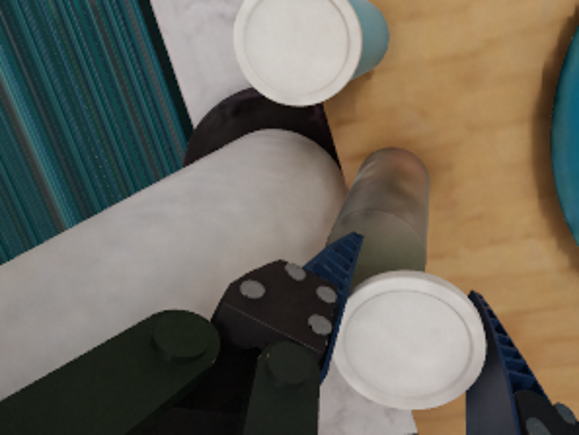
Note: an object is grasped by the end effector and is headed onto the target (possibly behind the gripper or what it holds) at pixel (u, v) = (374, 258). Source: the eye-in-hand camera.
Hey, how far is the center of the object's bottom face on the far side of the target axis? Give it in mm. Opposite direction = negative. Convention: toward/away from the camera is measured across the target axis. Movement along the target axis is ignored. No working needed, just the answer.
-2.5

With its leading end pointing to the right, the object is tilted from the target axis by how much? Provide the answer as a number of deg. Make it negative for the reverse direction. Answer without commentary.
-1
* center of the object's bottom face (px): (408, 334)
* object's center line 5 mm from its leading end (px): (407, 348)
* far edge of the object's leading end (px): (396, 394)
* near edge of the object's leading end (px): (420, 269)
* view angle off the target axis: 33°
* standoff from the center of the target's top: 37.5 mm
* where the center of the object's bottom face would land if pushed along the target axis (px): (414, 260)
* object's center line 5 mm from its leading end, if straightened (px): (406, 348)
